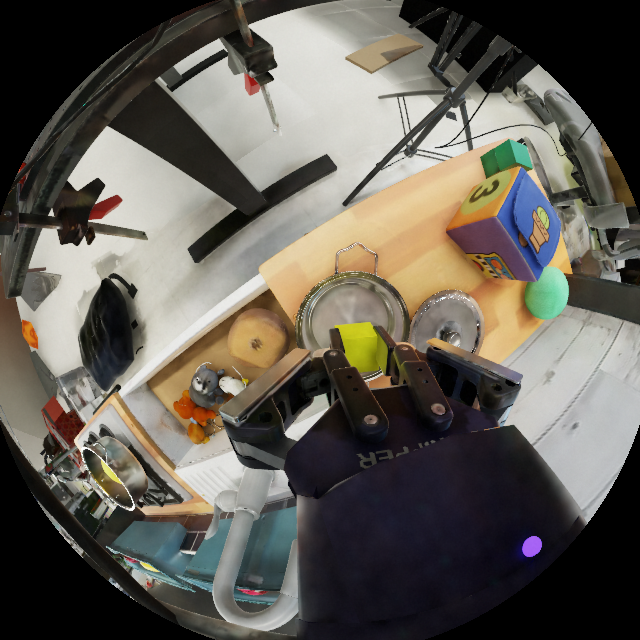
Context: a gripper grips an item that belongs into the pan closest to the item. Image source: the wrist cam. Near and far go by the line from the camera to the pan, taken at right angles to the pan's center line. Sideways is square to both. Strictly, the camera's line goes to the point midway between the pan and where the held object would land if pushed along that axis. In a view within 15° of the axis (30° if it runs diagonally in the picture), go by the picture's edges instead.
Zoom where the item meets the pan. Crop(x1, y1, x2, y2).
crop(210, 200, 460, 450)
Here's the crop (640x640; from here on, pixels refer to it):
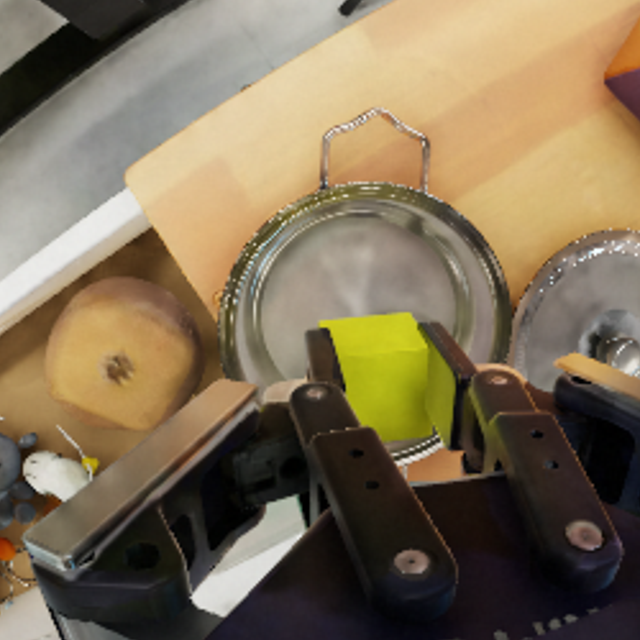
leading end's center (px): (366, 357)
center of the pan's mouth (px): (369, 334)
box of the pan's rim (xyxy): [223, 187, 506, 467]
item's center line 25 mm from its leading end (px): (381, 397)
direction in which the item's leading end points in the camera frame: [-0.04, -0.36, 0.93]
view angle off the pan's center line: 16°
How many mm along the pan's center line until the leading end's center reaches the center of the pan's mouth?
Unclear from this far: probably 1 to 22 mm. A closer look would settle it.
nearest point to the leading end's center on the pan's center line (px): (373, 342)
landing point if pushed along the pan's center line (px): (362, 349)
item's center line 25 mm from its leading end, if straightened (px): (377, 382)
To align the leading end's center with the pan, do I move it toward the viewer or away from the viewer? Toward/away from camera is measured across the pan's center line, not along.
toward
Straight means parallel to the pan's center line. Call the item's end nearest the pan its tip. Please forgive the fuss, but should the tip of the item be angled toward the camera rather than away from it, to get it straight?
No
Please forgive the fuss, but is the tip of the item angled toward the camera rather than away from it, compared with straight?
Yes
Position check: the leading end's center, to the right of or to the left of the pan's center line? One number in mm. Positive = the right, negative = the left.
-4.2
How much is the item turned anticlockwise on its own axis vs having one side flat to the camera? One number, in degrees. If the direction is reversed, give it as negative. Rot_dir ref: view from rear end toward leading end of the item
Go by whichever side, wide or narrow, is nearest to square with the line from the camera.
-17
